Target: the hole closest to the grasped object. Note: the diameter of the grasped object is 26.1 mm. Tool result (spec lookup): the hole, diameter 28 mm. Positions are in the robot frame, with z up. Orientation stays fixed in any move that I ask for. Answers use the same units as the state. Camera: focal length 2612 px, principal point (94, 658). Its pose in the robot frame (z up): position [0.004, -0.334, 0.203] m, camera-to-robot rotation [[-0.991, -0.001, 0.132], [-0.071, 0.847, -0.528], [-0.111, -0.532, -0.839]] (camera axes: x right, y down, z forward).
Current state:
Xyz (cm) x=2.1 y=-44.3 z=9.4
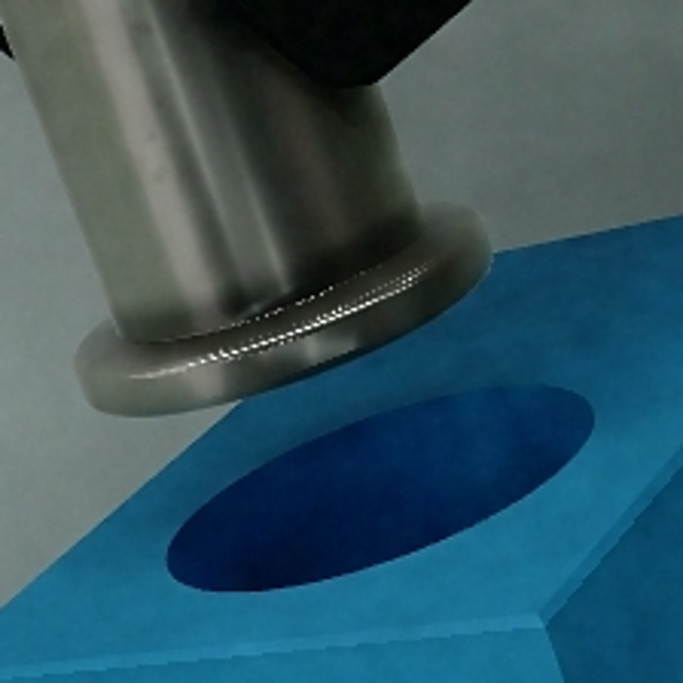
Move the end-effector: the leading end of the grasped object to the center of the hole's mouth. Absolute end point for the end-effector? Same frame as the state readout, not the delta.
x=1.6 y=-43.8 z=8.5
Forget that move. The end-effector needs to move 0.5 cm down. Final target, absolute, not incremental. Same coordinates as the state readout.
x=2.1 y=-44.3 z=8.9
